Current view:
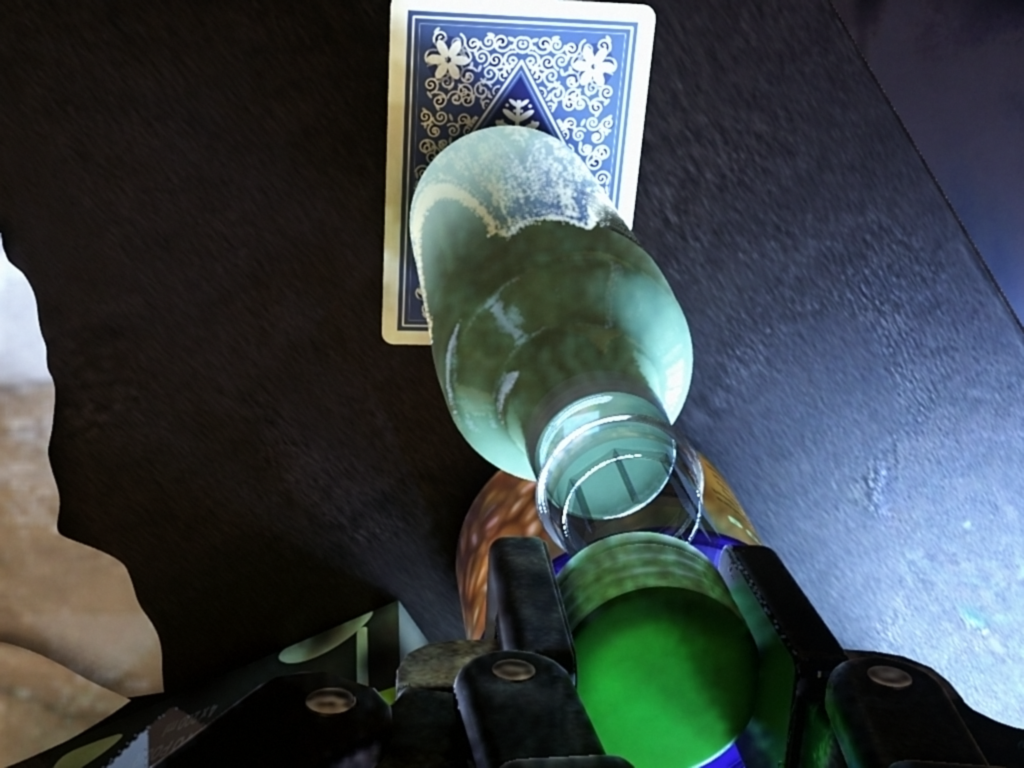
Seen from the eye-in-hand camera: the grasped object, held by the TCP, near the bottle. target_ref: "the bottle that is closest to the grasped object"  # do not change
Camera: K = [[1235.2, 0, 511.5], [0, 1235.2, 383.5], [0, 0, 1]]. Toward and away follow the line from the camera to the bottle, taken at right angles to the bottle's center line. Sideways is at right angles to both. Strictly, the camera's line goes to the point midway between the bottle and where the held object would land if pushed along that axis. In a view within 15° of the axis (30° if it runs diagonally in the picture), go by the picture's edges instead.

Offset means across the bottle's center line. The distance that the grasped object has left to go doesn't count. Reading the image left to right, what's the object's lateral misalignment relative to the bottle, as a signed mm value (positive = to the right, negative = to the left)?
-4.7 mm
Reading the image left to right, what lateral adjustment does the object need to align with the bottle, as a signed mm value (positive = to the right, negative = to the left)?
+4.7 mm
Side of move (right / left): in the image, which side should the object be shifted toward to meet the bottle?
Right
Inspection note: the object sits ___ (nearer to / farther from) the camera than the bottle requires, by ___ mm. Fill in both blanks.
Farther from, 3.0 mm
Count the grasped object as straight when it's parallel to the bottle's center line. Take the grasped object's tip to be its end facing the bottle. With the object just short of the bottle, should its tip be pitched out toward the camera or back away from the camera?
Out toward the camera
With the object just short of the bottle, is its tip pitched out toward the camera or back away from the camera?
Back away from the camera
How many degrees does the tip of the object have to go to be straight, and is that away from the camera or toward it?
12°, toward the camera
